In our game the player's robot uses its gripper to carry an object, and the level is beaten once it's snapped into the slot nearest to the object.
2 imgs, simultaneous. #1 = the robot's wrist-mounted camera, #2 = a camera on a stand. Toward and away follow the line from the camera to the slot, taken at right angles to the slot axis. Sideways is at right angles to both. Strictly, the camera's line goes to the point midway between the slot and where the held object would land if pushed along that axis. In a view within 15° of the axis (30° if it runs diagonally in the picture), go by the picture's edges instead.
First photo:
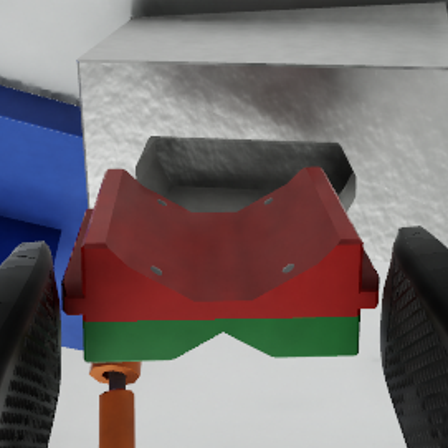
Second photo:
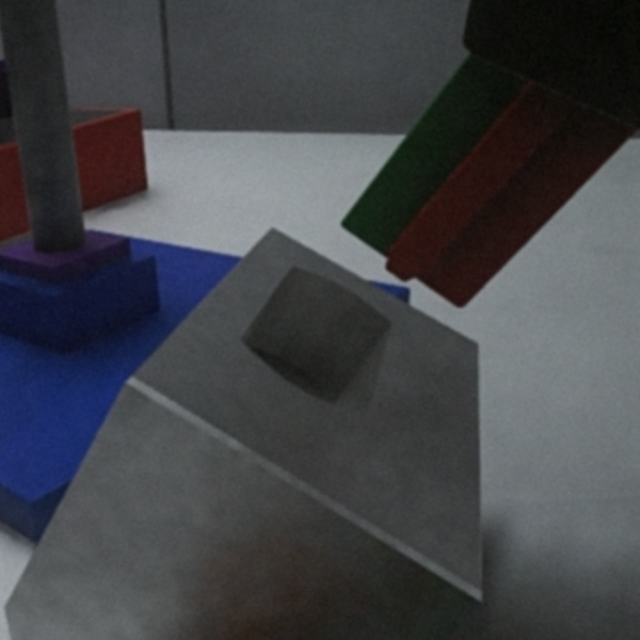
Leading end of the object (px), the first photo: (214, 213)
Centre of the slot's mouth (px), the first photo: (243, 181)
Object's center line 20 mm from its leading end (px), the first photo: (219, 257)
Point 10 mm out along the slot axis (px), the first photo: (236, 201)
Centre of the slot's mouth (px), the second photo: (324, 330)
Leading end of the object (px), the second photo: (431, 210)
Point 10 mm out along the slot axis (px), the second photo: (359, 277)
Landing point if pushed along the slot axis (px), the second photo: (345, 336)
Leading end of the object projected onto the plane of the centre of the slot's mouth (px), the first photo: (233, 167)
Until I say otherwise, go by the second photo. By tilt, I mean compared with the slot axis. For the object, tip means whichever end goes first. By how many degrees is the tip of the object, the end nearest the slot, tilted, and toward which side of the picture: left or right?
6° to the left
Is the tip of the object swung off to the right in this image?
No.
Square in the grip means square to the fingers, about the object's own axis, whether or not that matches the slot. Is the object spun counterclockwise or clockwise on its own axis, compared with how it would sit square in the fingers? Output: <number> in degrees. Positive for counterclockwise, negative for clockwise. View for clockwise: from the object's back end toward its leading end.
-1
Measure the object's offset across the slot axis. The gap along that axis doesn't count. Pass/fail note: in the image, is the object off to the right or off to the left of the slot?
Off to the right
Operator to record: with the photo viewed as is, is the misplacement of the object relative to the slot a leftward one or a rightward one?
Rightward
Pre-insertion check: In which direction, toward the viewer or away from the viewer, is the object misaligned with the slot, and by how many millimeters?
Away from the viewer, 2.4 mm
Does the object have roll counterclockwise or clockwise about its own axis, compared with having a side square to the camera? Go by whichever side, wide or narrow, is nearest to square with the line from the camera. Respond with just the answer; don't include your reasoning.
Counterclockwise
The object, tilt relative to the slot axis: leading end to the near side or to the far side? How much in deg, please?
13° to the far side
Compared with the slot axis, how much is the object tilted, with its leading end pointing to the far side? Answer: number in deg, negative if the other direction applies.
13
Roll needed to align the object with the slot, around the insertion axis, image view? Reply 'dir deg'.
ccw 2
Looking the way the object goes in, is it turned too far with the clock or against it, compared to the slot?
With it
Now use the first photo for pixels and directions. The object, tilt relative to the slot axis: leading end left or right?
Left
